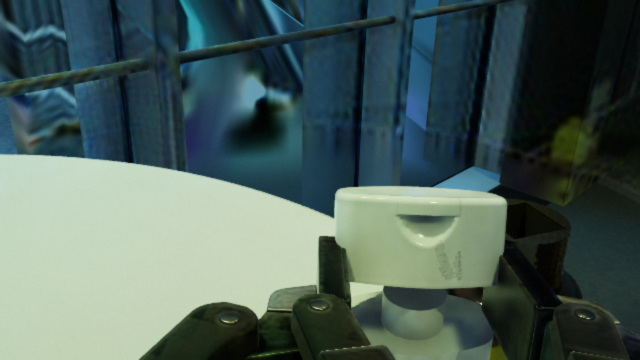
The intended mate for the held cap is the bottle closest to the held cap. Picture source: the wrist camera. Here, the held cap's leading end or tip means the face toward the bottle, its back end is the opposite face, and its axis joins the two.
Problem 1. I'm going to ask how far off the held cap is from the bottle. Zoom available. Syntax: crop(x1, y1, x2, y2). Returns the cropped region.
crop(300, 90, 570, 360)
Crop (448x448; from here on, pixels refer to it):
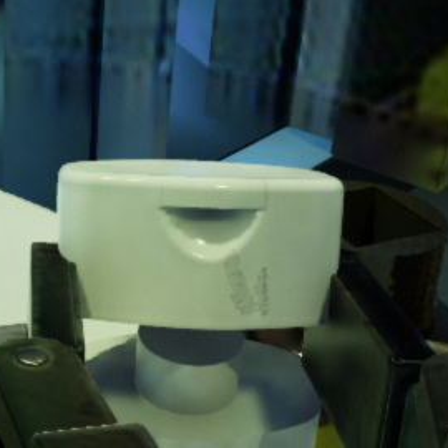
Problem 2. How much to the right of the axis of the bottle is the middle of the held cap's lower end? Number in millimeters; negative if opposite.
-0.2
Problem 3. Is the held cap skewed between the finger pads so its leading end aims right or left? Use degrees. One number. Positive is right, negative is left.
+1
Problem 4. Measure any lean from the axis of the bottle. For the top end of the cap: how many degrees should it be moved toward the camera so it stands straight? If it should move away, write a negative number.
+19°
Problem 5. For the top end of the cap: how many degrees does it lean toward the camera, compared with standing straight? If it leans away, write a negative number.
-19°
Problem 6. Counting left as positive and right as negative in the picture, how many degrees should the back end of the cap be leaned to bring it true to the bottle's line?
-2°
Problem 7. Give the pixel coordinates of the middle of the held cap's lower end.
(191,306)
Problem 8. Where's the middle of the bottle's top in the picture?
(190,332)
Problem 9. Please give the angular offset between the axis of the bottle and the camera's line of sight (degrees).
55
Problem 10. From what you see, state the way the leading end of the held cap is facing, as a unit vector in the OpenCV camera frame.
[-0.03, 1.00, 0.09]
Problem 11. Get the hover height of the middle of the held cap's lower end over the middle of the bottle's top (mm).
5.6
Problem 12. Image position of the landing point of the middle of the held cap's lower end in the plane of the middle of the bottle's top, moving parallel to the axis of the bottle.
(189,333)
